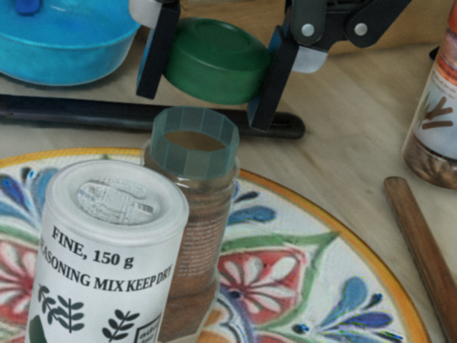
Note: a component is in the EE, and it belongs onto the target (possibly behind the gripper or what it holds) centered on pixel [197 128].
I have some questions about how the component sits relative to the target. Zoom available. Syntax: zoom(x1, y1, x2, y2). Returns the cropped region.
zoom(130, 0, 320, 190)
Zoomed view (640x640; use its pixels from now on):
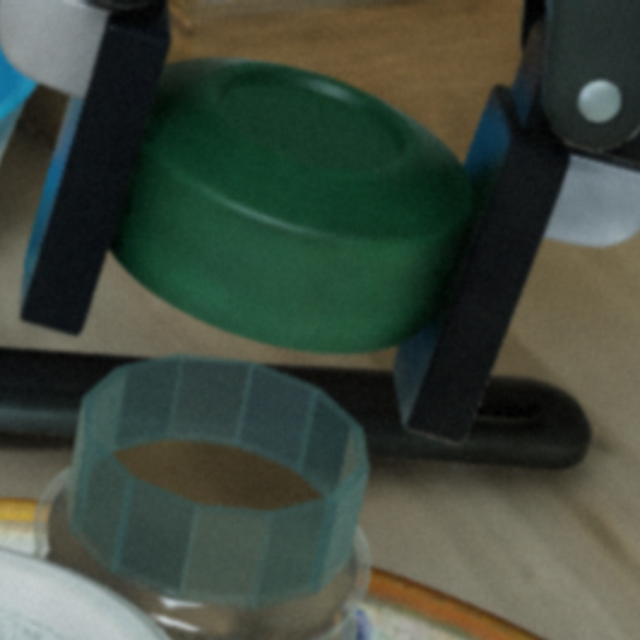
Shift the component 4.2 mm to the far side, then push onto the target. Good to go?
Not yet. That move goes the wrong way. Swing the component's upper end 6° left and 3° to the near side, pivoting on its bottom. Move the component 4.2 mm to the near side. Then slide it straight on.
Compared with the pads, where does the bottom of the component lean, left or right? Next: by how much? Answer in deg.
right, 2°
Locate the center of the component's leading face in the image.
(266, 260)
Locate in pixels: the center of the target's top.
(227, 432)
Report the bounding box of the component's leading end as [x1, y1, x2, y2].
[97, 170, 431, 356]
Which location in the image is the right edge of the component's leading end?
(431, 310)
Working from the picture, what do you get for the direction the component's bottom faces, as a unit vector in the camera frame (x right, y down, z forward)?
[-0.29, 0.80, 0.52]
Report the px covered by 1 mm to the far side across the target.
4.6
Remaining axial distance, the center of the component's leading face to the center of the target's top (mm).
21.3 mm
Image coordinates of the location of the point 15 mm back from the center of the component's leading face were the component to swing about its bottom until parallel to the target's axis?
(289, 146)
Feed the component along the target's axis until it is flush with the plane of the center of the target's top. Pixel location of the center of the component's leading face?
(234, 414)
